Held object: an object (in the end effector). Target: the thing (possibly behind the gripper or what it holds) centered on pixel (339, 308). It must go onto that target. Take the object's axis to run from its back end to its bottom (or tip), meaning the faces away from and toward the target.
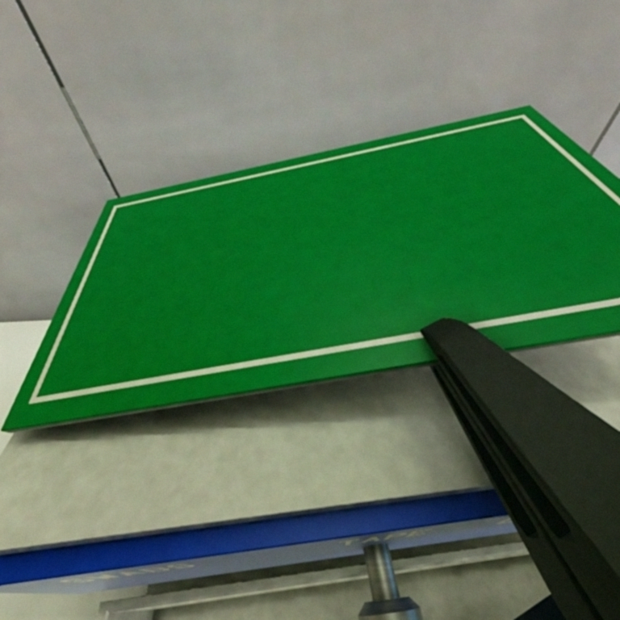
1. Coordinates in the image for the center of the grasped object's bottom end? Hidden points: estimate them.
(321, 240)

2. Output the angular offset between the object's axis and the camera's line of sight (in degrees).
47 degrees

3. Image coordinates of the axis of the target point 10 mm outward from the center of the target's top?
(340, 293)

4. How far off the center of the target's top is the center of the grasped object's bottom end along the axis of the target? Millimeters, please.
35.5 mm

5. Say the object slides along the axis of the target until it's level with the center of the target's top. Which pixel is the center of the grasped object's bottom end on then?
(321, 300)

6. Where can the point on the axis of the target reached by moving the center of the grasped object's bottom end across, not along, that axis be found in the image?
(343, 248)

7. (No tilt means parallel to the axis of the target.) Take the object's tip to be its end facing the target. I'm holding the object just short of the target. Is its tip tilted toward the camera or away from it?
Away from the camera.

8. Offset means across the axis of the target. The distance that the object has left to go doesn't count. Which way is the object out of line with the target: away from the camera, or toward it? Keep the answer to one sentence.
It is out of line away from the camera.

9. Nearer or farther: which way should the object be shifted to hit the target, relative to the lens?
Nearer

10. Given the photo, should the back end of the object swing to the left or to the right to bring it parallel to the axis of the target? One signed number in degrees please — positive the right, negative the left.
7

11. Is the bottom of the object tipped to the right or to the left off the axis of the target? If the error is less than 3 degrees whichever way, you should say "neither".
right

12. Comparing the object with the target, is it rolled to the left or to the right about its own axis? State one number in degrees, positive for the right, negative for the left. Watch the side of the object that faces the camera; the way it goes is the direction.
-1

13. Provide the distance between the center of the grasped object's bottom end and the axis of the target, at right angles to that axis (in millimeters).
10.8 mm
